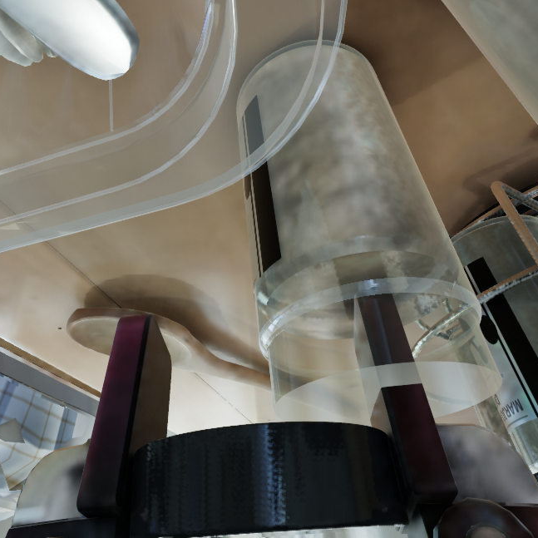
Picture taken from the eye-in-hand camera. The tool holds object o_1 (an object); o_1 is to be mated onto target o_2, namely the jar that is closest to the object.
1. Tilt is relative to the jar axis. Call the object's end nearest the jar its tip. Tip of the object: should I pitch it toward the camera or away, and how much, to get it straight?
Away, 2.1°
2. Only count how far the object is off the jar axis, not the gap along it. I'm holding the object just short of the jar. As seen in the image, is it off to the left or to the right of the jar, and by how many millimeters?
To the left, 23 mm
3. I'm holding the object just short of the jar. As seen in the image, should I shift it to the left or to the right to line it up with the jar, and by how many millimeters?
To the right, 23 mm
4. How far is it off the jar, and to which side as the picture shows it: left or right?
23 mm to the left
